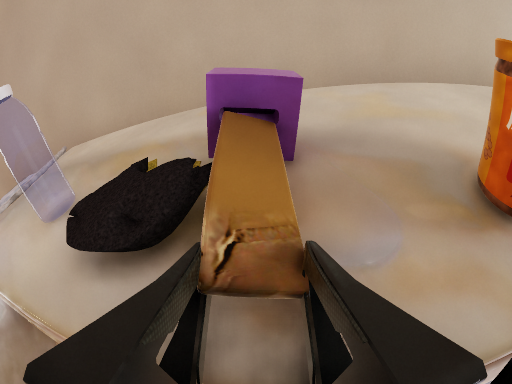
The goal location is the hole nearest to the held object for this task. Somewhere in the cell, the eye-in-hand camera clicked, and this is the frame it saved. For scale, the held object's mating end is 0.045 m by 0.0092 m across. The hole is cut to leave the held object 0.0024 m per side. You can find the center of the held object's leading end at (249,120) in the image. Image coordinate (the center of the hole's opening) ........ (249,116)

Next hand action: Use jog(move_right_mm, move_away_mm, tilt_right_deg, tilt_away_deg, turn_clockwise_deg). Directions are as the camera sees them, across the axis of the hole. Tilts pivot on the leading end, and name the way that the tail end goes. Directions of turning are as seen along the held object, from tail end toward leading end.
jog(-0.1, -2.9, -2, -7, -14)
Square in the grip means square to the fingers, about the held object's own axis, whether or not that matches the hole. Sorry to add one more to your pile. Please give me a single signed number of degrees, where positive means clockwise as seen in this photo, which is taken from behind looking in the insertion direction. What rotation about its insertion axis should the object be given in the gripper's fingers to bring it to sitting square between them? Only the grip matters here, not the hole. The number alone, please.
-17
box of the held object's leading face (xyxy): [223, 110, 274, 129]
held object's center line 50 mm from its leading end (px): (250,152)
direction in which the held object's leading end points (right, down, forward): [-0.04, -0.67, 0.74]
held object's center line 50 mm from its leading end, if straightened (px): (248,144)
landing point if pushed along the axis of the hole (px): (249,119)
